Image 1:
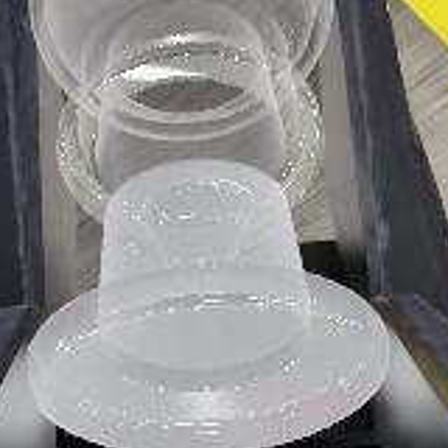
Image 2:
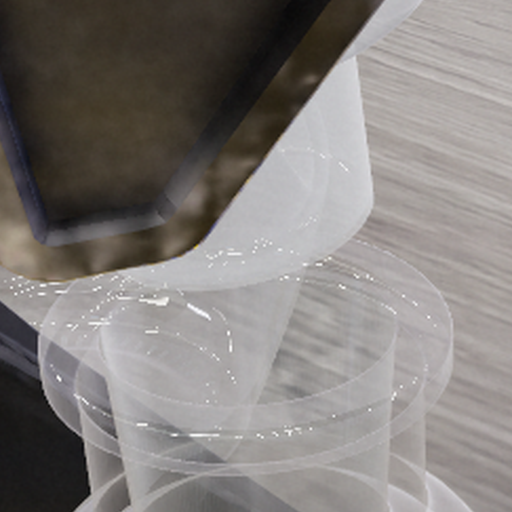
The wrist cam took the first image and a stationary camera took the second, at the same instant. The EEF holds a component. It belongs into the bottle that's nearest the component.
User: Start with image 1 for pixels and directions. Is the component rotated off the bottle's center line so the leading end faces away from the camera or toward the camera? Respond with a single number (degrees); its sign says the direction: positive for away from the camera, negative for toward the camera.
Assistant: -9.3
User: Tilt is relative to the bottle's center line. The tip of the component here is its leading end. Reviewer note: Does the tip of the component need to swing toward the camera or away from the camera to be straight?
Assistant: The tip needs to swing 9.3° away from the camera.
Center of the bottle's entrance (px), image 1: (191,158)
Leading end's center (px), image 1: (196,215)
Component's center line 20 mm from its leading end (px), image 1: (208,369)
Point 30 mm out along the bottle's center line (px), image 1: (205,354)
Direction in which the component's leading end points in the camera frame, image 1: [-0.09, -0.81, 0.58]
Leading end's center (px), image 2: (238,216)
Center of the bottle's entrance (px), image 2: (248,321)
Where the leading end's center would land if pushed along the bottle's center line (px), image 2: (247,322)
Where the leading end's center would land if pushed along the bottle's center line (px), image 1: (192,158)
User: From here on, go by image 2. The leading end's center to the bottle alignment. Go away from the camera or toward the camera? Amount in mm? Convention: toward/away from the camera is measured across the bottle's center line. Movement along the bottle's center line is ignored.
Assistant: Away, 0.2 mm
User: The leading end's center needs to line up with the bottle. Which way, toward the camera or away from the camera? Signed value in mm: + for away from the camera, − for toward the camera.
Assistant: 0.2
